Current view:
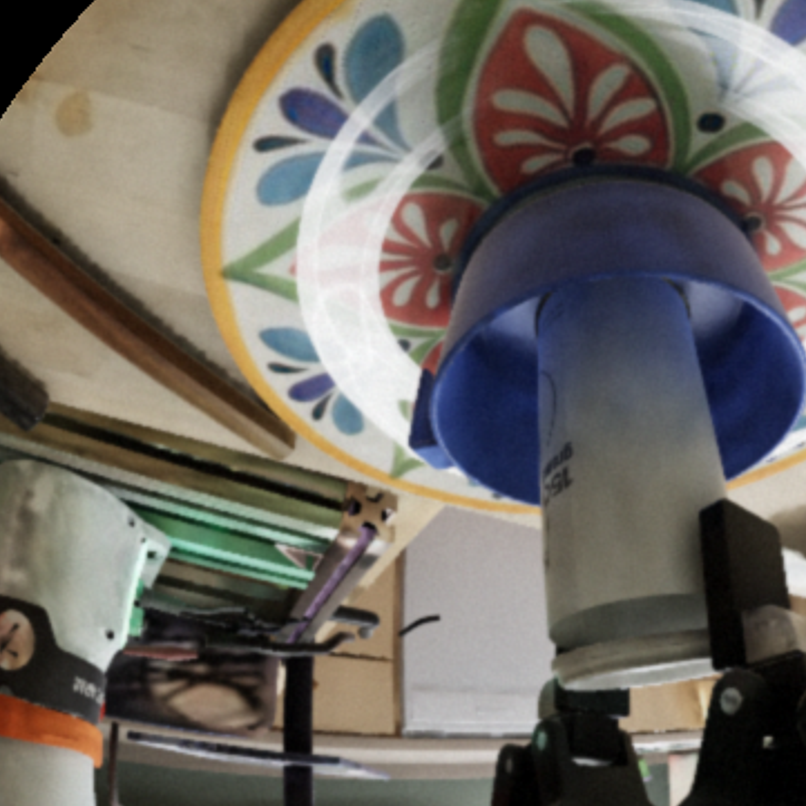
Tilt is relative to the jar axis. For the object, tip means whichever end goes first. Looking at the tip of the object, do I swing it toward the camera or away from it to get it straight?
Away
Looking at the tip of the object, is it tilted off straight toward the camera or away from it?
Toward
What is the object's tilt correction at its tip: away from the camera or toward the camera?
The tip needs 5° away from the camera.
